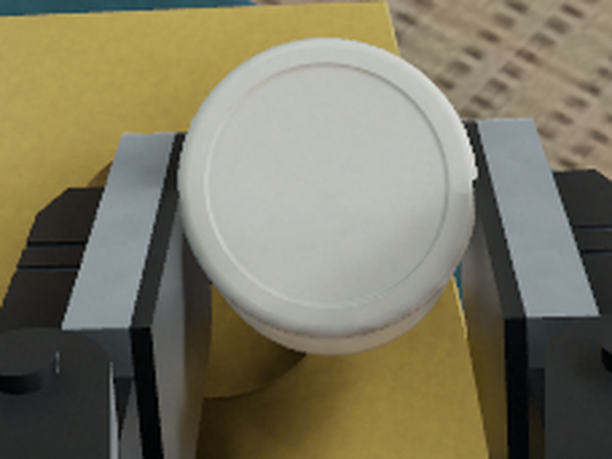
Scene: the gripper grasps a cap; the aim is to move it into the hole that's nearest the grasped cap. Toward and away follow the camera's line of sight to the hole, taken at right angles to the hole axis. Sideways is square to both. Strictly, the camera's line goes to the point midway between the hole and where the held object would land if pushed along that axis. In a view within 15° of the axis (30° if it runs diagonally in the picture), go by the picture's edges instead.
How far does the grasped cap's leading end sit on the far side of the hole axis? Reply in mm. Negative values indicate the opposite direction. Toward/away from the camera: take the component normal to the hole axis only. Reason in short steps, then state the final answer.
Leading end at [329, 223], hole at [199, 260]
Gap along the axis ≈ 9.5 mm
Pushed straight in, it lands at [310, 262]
Its miss has a component of 44.3 px away from the camera
Scale that way ≈ 8.92 px/mm
Offset = 44.3 / 8.92 = 5.0 mm
Final answer: 5.0

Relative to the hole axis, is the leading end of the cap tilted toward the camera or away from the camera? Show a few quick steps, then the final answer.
Leading end at [329, 223]
20 mm back along its center line: [326, 192]
If it were straight, that would be at [376, 127]
The difference has a component of 71.7 px toward the camera
At about 9.88 px/mm, that's 71.7 / 9.88 = 7.3 mm
Its back end leans asin(7.3 / 20) = 21° that way, so its leading end points away from the camera
Final answer: Away

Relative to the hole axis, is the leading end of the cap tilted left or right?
Right

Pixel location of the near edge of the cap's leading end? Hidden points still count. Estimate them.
[284, 346]

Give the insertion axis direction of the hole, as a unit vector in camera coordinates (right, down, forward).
[-0.13, 0.60, 0.79]

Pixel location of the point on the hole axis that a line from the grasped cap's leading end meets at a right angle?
[213, 221]
